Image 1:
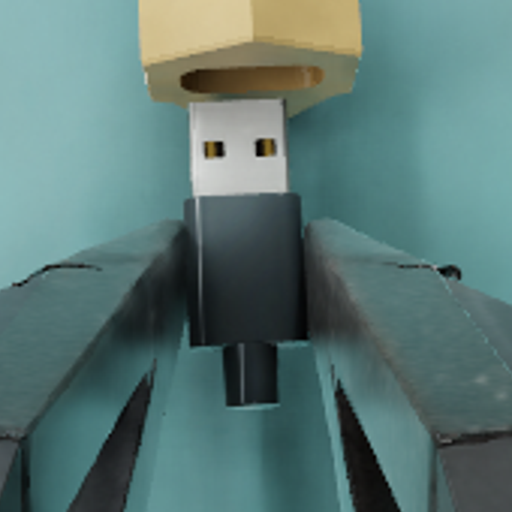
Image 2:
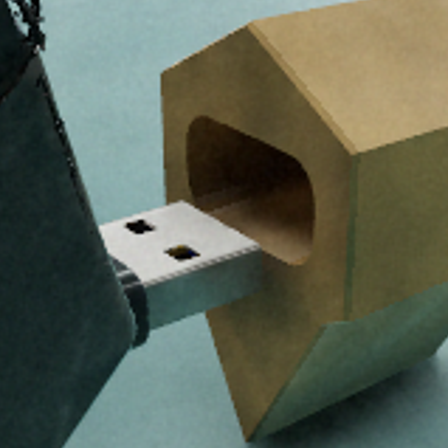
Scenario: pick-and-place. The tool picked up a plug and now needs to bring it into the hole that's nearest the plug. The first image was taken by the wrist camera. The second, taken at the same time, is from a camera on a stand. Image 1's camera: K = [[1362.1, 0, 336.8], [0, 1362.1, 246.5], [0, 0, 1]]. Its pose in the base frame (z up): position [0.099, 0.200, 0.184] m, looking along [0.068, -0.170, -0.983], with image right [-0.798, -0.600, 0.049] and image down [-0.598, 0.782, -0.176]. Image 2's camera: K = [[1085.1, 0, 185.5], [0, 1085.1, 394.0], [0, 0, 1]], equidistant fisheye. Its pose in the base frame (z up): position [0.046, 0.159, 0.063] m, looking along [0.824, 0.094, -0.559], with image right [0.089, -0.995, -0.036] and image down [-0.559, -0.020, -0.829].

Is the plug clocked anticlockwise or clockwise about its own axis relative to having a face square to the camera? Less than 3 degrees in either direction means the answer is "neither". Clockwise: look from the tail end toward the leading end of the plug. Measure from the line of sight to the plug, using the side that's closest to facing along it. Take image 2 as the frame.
Clockwise
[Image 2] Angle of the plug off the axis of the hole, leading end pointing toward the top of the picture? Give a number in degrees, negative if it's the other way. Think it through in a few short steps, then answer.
Leading end at (218, 244)
10 mm back along its center line: (121, 276)
If it were straight, that would be at (121, 278)
The difference has a component of 2.0 px toward the top of the picture
At about 12.12 px/mm, that's 2.0 / 12.12 = 0.2 mm
Its tail end leans asin(0.2 / 10) = 1° that way, so its leading end points toward the bottom of the picture
Final answer: -1
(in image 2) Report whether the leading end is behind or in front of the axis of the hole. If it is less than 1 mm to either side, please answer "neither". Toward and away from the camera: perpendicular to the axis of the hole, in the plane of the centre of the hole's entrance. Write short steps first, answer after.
Image 2: leading end at (218, 244), hole at (246, 189)
Image 1: leading end at (237, 106), hole at (252, 79)
Let g be the gap along the axis, d the offset away from image 2's camera, and s the offset downward in image 2
s ≈ 3.8 mm
In image 2 it looks 3.8 mm out along the axis: 0.82 g + 0.57 d - 0.01 s = 3.8
In image 1 it looks -2.0 mm across the axis (right is positive): -0.87 d + 0.5 s = -2.0
Solving: g = 1.6 mm, d = 4.5 mm
Final answer: Behind
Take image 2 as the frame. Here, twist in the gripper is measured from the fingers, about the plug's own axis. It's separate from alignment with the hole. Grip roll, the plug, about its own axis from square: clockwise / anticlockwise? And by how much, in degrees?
1 degree clockwise
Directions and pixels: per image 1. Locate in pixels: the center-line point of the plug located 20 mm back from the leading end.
(245, 265)
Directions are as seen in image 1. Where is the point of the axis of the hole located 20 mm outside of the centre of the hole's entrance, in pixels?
(261, 244)
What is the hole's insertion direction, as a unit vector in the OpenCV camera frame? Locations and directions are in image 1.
[-0.07, -0.98, 0.17]
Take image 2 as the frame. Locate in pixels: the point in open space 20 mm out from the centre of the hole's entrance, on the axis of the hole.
(37, 257)
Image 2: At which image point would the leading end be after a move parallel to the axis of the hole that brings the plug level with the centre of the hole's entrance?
(233, 239)
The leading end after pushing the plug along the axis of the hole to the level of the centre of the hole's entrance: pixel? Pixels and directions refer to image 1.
(236, 93)
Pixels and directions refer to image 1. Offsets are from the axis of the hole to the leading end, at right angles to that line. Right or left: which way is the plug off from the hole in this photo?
It's off to the left.
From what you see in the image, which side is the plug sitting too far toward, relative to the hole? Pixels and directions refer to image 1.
The left
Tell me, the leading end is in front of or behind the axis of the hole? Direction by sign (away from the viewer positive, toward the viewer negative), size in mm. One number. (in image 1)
+5.5
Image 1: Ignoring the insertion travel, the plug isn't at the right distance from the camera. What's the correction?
Bring it closer to the camera.
